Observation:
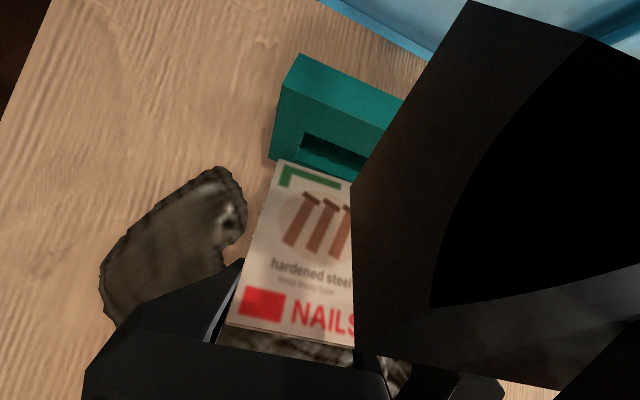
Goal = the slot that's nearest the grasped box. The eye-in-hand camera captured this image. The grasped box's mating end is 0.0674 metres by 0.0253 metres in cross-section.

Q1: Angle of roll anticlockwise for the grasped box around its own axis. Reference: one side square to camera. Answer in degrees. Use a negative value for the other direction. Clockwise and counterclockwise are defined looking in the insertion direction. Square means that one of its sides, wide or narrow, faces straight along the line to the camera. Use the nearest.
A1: -13
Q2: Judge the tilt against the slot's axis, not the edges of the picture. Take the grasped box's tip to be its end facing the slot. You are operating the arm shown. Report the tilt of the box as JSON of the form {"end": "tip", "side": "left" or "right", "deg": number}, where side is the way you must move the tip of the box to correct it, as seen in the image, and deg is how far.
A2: {"end": "tip", "side": "right", "deg": 5}
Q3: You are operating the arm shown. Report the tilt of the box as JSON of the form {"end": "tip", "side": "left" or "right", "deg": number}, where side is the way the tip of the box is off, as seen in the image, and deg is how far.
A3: {"end": "tip", "side": "left", "deg": 5}
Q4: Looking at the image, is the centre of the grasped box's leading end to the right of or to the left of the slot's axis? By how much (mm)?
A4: 13.4 mm left
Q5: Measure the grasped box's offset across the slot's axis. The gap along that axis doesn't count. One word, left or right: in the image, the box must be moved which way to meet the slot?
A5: right
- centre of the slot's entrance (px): [349, 166]
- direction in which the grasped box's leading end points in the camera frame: [0.15, -0.84, 0.52]
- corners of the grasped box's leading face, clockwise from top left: [278, 157], [376, 190], [359, 207], [271, 178]
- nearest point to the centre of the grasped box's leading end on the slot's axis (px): [347, 174]
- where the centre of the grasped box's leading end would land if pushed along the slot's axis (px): [325, 176]
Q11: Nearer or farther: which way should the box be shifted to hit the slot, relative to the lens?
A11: Nearer
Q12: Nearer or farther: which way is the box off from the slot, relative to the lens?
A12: Farther
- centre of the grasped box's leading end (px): [323, 184]
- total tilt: 5 degrees
